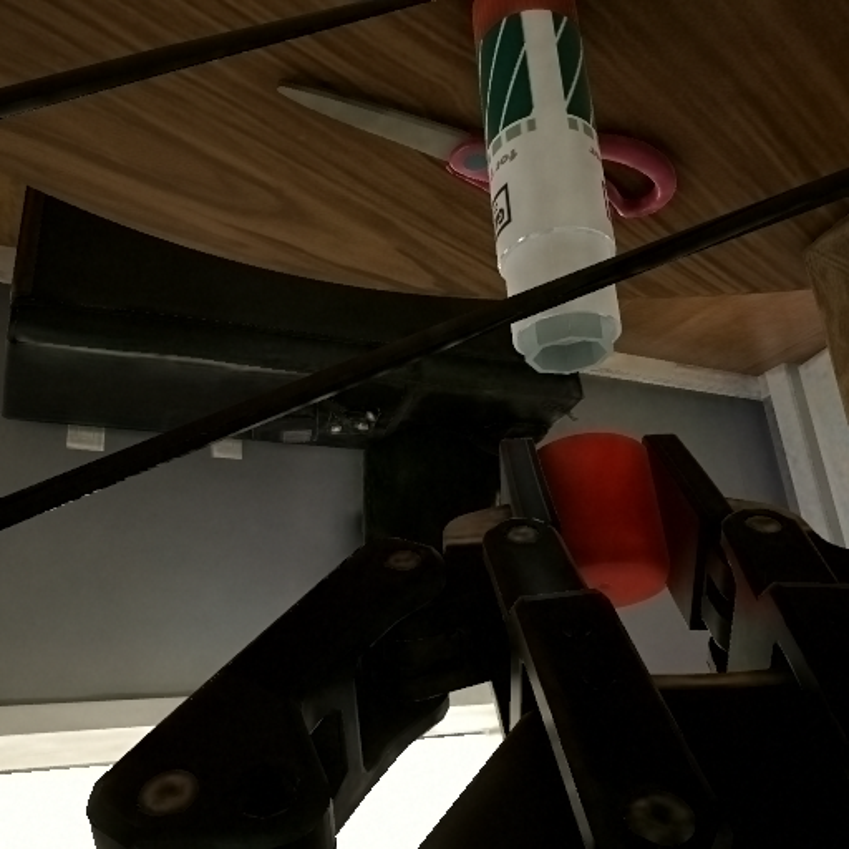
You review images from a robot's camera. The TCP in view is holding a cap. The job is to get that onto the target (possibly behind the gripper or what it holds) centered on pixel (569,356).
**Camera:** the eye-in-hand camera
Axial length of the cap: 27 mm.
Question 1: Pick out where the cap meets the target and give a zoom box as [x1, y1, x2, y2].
[370, 260, 780, 670]
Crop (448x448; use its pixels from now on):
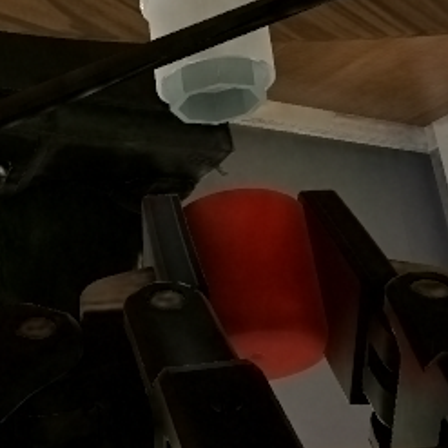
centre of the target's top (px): [218, 104]
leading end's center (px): [235, 226]
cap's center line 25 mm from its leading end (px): [256, 349]
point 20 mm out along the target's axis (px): [230, 200]
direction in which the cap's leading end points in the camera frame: [-0.03, -0.82, 0.57]
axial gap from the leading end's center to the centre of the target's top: 24.7 mm
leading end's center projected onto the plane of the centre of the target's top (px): [220, 108]
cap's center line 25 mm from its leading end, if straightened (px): [253, 359]

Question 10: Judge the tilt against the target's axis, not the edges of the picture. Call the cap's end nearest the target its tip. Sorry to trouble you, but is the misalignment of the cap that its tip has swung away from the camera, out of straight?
Yes

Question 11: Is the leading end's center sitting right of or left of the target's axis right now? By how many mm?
right, 0.2 mm

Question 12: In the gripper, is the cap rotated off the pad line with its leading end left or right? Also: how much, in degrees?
0°
